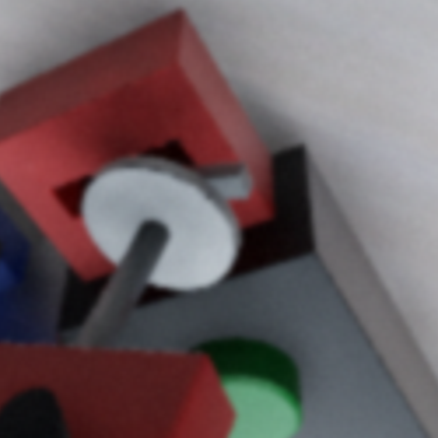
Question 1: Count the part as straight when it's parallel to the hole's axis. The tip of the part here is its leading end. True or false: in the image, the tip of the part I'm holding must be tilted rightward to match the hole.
False
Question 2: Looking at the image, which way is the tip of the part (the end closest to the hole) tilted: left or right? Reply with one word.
right
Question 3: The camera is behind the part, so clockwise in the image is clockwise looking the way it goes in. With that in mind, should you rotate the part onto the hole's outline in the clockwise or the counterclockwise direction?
Rotate it in the counterclockwise direction.
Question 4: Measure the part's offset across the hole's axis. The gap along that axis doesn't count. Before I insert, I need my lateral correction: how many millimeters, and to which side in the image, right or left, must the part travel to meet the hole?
11 mm, left
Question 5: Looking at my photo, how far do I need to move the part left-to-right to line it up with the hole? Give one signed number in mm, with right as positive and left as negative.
-11 mm
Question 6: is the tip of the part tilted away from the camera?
no
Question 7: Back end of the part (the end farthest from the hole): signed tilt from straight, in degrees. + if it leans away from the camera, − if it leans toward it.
3.3°
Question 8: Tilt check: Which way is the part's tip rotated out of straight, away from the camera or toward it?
The tip is rotated 3.3° toward the camera.
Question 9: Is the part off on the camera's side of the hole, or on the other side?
the camera's side
